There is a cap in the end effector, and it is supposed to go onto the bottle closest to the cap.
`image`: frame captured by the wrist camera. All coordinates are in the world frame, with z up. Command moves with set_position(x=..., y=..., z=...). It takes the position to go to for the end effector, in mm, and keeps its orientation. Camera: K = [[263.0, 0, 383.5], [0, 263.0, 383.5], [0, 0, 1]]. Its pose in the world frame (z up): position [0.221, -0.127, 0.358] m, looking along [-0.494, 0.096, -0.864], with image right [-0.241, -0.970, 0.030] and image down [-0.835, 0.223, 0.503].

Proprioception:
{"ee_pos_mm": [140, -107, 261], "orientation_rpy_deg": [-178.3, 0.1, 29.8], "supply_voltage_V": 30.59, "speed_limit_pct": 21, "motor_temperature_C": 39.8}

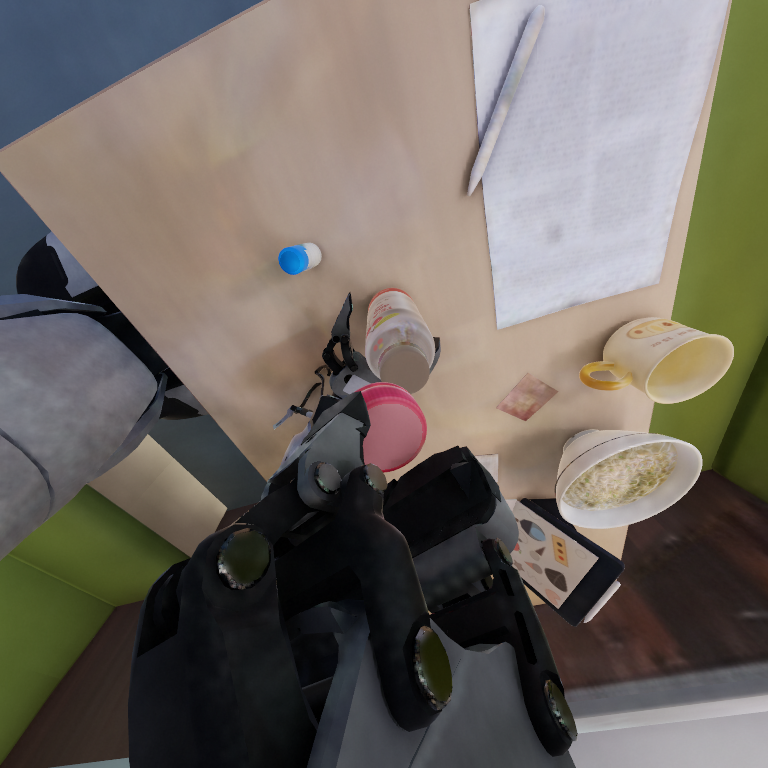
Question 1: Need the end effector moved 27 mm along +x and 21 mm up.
set_position(x=167, y=-107, z=282)

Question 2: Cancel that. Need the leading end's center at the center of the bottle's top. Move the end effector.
set_position(x=126, y=-124, z=194)

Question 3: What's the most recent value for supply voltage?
30.59 V
